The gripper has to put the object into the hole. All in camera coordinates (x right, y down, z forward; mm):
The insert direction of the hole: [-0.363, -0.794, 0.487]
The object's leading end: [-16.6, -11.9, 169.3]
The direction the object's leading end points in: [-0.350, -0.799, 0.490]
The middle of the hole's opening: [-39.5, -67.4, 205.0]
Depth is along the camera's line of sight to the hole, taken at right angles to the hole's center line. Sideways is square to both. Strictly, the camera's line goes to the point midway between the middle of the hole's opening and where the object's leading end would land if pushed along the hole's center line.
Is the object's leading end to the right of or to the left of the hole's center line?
Left
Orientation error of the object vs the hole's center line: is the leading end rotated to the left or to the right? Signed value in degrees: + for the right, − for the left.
+0.8
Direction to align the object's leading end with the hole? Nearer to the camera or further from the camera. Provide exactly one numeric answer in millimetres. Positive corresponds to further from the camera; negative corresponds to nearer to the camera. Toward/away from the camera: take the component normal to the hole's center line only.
+2
